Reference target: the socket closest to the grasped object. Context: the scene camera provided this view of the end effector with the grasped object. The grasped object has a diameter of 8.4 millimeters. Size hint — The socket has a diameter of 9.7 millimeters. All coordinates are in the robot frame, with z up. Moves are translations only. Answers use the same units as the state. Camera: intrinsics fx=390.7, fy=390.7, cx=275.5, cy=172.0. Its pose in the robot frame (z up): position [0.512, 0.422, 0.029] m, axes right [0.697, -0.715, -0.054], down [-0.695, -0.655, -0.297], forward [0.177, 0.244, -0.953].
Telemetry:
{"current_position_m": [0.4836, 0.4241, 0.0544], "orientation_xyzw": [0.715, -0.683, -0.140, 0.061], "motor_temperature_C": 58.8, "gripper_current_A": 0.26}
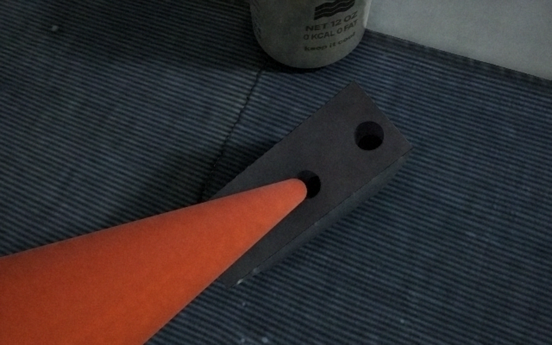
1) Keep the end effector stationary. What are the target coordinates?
[0.4836, 0.4241, 0.0544]

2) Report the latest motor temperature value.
58.8 C
